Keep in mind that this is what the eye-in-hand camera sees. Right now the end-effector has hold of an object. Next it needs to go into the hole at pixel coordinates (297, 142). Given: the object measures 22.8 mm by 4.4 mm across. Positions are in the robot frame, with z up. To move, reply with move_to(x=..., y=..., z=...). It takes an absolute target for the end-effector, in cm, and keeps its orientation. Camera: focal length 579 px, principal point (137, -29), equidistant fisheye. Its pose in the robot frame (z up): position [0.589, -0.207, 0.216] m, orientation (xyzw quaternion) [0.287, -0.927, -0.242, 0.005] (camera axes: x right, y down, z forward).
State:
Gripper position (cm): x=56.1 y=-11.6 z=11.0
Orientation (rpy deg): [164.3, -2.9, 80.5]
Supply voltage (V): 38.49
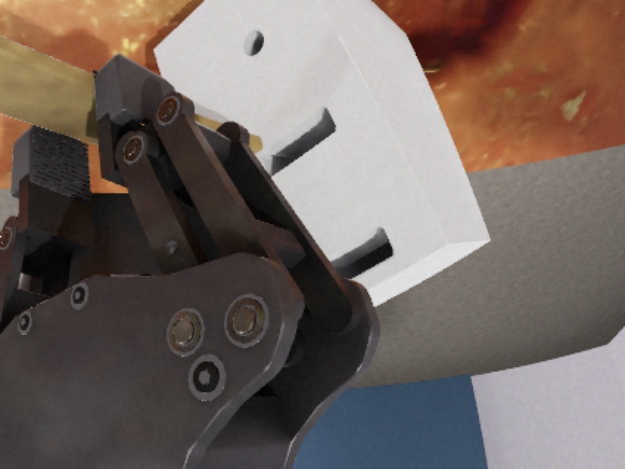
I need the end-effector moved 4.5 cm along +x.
move_to(x=60.6, y=-11.6, z=11.0)
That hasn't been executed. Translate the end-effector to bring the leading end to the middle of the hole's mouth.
move_to(x=54.7, y=-12.9, z=10.6)
